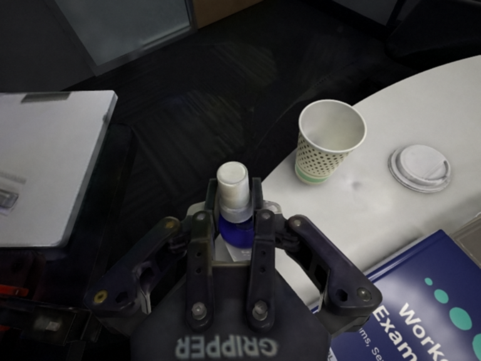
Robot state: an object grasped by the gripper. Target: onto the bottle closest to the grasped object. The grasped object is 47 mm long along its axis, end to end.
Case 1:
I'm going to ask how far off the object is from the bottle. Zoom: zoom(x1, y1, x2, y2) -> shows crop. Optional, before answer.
zoom(190, 140, 290, 240)
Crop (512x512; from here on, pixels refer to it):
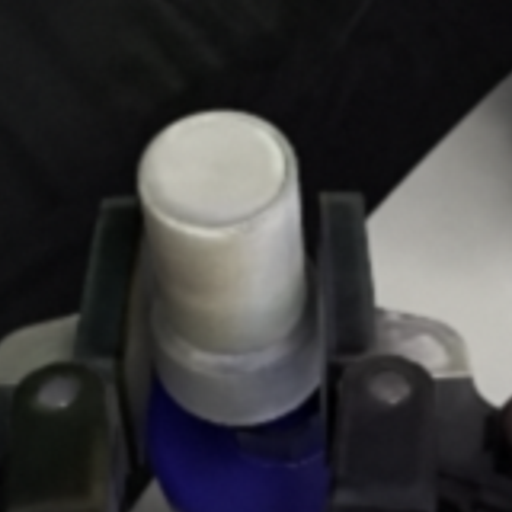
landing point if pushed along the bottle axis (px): [245, 366]
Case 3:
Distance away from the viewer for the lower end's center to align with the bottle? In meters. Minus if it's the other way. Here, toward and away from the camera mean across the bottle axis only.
-0.0024
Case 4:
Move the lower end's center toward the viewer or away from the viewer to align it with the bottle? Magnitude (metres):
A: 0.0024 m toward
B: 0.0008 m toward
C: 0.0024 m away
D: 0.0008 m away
A
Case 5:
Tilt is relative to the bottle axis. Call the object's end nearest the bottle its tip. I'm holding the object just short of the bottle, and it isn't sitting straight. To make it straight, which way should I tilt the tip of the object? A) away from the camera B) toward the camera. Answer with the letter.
A
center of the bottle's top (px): [276, 375]
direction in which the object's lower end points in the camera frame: [0.06, 0.60, 0.80]
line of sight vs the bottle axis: 21°
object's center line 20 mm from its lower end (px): [232, 279]
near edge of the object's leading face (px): [252, 426]
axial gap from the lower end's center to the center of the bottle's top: 0.0088 m
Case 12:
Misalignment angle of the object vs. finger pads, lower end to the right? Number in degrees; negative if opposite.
1
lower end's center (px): [241, 347]
